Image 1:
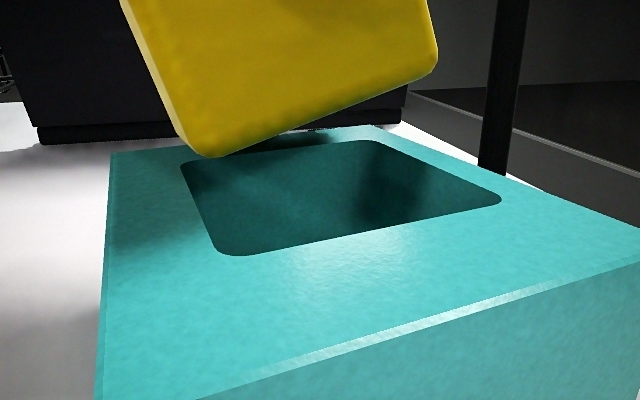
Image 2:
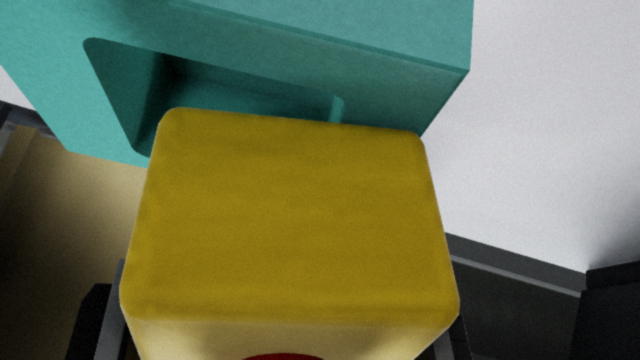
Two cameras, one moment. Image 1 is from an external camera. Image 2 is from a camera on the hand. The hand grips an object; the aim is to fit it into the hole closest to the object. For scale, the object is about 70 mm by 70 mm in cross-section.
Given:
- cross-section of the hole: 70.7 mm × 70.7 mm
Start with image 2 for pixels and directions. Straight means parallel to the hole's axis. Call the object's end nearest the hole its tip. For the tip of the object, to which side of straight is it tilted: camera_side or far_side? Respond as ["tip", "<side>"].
["tip", "far_side"]

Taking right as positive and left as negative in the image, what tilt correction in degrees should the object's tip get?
8.3°

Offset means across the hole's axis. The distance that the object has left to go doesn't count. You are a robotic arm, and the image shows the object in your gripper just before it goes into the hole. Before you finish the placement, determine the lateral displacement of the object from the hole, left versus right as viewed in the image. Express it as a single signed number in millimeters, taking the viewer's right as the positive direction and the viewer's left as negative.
+23.7 mm

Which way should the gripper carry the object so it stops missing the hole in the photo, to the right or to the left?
It should carry it to the left.

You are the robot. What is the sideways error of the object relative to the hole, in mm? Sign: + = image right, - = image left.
+23.7 mm
